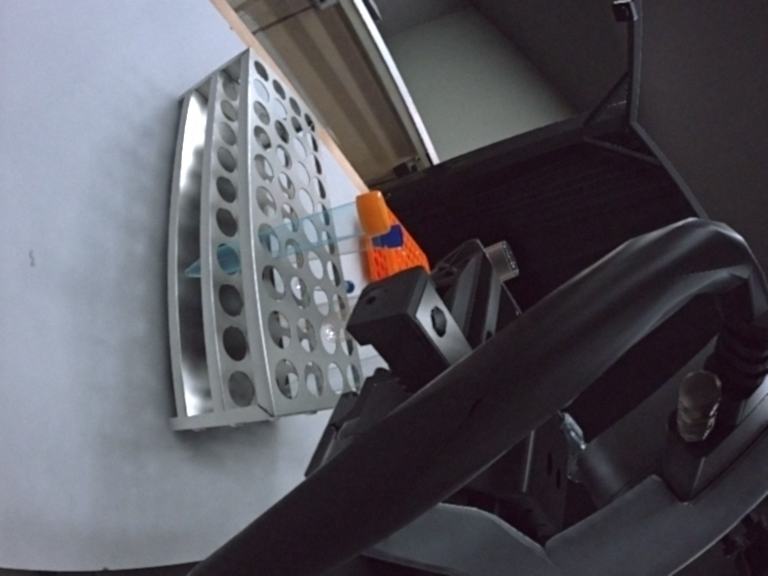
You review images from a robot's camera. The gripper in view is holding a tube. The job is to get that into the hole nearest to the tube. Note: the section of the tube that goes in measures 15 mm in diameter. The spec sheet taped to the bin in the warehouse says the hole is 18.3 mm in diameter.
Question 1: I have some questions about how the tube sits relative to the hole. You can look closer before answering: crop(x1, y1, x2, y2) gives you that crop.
crop(250, 280, 350, 380)
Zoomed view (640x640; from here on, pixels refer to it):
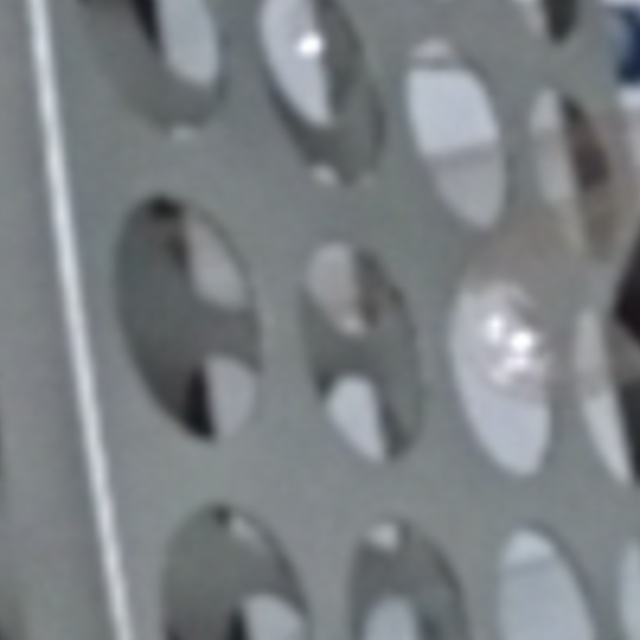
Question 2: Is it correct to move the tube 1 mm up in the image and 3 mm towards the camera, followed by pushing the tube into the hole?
Not yet. Swing the tube's tail end 5 degrees down in the image and 10 degrees away from the camera, pivoting on its leading end. Then make that move, and guide it straight in.
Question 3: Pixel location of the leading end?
(481, 336)
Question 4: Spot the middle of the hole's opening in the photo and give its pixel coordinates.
(364, 350)
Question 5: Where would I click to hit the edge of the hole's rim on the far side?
(417, 336)
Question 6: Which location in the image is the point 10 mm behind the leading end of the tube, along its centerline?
(575, 299)
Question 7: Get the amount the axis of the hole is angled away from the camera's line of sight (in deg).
59 degrees
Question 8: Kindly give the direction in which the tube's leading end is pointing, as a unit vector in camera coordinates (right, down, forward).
[-0.82, 0.35, 0.45]
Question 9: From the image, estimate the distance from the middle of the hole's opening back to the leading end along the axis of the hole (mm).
9 mm
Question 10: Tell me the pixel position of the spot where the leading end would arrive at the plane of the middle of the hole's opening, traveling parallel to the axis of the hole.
(385, 363)
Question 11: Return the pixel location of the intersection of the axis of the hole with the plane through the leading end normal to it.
(460, 323)
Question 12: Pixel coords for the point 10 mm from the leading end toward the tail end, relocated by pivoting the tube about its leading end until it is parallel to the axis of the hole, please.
(589, 306)
